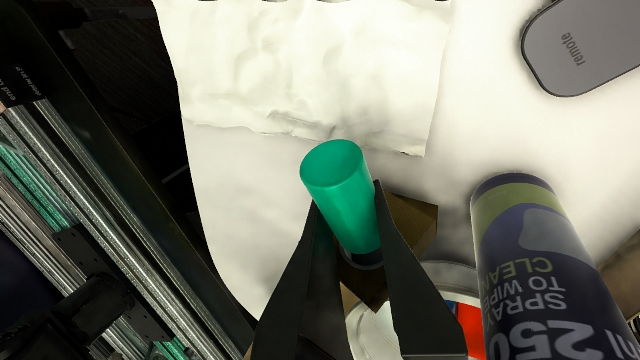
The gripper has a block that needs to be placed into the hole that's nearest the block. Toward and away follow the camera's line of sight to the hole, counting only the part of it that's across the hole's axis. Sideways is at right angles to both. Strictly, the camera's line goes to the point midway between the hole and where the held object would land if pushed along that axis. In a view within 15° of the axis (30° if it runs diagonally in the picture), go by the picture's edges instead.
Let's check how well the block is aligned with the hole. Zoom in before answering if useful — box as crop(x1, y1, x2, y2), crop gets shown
crop(270, 120, 440, 290)
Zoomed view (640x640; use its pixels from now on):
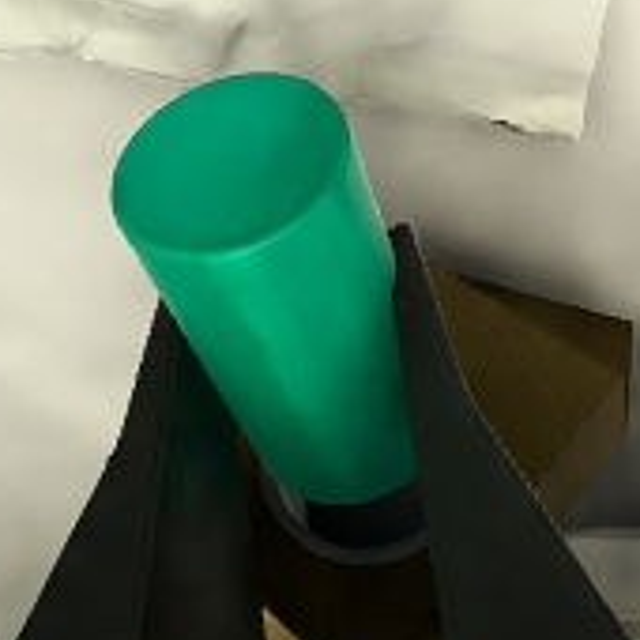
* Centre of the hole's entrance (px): (365, 456)
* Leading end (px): (348, 418)
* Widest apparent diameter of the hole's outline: 186 px
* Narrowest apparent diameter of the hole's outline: 174 px
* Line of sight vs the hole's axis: 24°
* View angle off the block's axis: 33°
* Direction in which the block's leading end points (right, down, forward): [0.34, 0.62, 0.70]
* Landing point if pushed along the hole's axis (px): (367, 454)
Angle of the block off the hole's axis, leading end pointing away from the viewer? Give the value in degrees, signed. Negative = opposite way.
-7
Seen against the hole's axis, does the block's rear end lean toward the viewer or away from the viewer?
Away
